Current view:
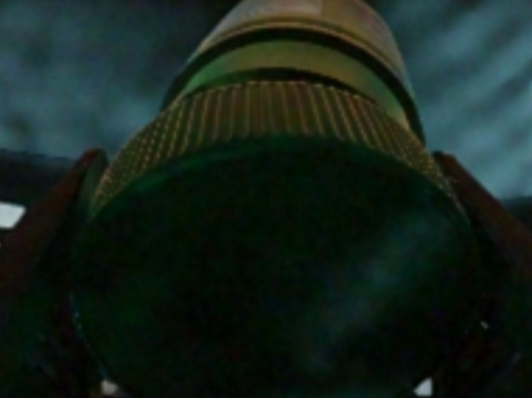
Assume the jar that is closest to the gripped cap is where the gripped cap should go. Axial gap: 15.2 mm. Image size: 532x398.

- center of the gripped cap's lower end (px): (272, 253)
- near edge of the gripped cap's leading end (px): (304, 81)
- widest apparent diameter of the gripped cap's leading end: 353 px
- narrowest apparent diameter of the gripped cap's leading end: 284 px
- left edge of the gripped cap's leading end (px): (92, 229)
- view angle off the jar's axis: 35 deg
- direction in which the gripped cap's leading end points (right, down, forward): [-0.02, -0.36, 0.93]
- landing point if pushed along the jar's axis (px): (281, 206)
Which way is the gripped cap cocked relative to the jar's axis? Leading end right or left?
left
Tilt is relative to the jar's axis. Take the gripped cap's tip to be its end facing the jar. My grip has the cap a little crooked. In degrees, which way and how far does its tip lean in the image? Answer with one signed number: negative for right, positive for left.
10°
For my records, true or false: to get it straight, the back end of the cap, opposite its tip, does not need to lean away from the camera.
False
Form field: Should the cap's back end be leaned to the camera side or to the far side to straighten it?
The back end should be leaned 4° to the far side.
